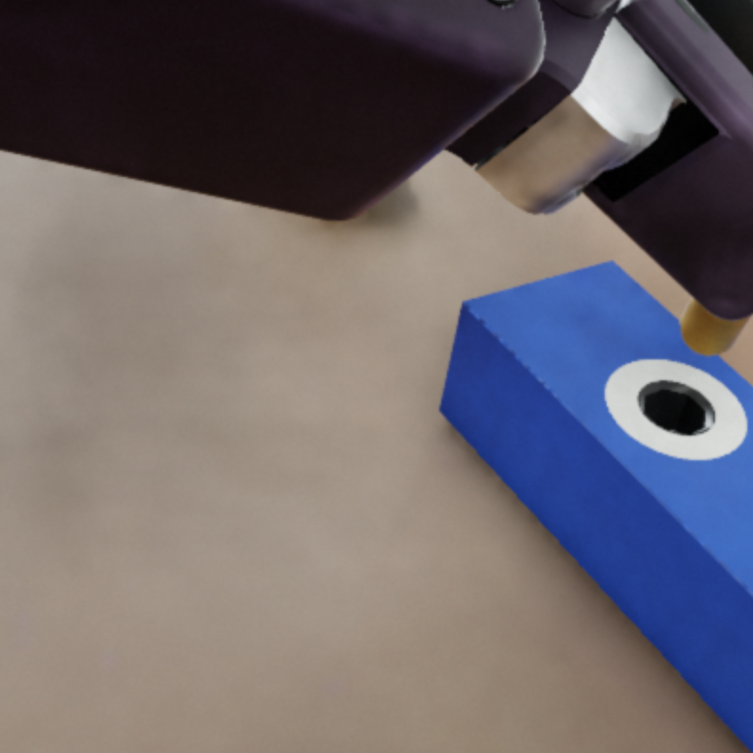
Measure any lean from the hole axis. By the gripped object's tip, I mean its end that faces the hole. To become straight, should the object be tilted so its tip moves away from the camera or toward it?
It should be tilted so its tip moves toward the camera.
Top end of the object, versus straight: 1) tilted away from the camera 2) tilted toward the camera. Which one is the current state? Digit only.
2
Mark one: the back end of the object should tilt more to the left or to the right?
left
